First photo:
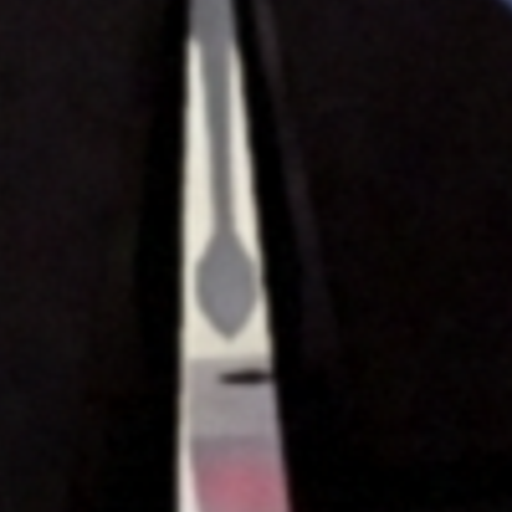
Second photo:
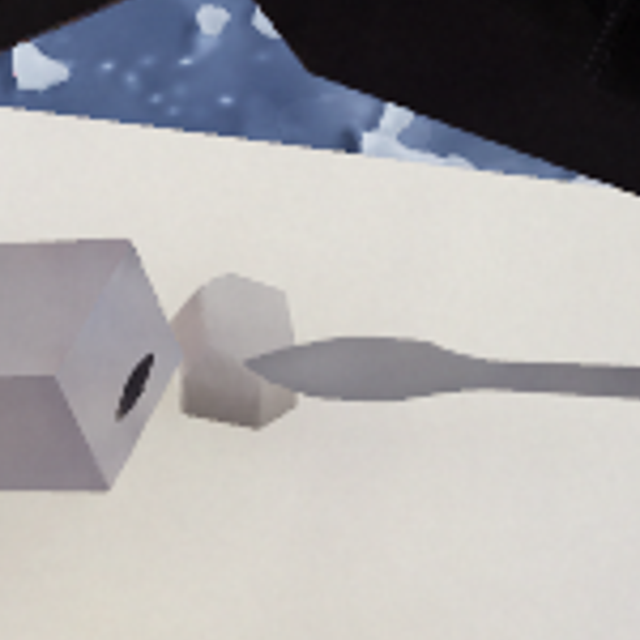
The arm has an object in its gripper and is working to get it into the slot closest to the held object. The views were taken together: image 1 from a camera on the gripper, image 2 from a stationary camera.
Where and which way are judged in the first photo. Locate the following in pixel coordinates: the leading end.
(229, 341)

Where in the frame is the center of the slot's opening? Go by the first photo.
(249, 377)

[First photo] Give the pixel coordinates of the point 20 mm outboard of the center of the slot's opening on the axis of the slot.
(243, 287)

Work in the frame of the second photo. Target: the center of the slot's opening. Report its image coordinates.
(134, 386)

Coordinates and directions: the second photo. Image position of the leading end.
(243, 362)

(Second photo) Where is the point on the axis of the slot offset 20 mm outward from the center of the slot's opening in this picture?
(355, 384)

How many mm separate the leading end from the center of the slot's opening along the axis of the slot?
9.6 mm

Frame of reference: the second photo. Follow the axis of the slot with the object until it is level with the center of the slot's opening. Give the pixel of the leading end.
(141, 363)

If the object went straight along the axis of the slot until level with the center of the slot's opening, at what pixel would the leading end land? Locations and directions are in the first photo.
(233, 382)

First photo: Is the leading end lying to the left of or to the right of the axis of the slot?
left

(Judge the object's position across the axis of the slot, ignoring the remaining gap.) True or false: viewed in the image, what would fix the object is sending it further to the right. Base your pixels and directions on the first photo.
True

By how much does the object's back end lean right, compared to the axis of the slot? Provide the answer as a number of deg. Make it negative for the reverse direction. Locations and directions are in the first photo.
1

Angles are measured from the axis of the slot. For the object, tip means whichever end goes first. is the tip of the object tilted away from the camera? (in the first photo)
no

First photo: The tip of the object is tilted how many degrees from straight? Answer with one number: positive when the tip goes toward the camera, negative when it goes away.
+4°

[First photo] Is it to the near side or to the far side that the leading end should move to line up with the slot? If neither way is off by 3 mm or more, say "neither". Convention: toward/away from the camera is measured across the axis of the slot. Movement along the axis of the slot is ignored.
neither

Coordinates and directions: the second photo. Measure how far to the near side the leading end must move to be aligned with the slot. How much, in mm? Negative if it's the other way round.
1.0
